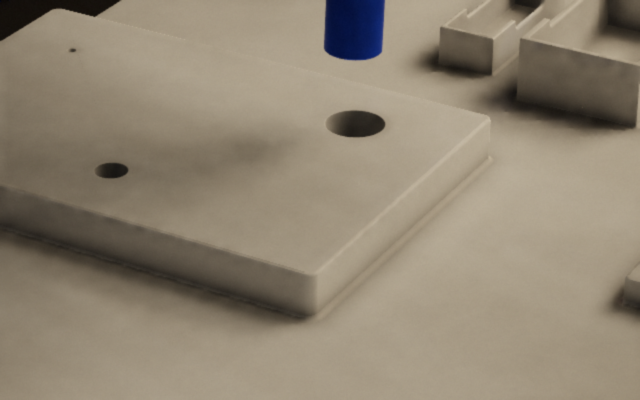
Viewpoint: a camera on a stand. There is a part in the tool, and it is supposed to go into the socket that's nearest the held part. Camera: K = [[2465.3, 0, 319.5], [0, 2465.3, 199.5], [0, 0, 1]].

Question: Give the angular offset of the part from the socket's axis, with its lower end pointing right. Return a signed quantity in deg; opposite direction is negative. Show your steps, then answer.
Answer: Lower end at (352, 50)
10 mm back along its center line: (354, 16)
If it were straight, that would be at (353, 17)
The difference has a component of 1.0 px right
At about 3.64 px/mm, that's 1.0 / 3.64 = 0.3 mm
Its top leans asin(0.3 / 10) = 2° that way, so its lower end points left
Final answer: -2
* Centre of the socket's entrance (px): (355, 123)
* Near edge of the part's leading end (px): (352, 61)
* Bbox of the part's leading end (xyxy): [323, 39, 382, 61]
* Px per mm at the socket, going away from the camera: 1.6
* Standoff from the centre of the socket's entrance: 23.8 mm
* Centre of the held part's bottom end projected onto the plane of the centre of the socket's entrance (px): (351, 127)
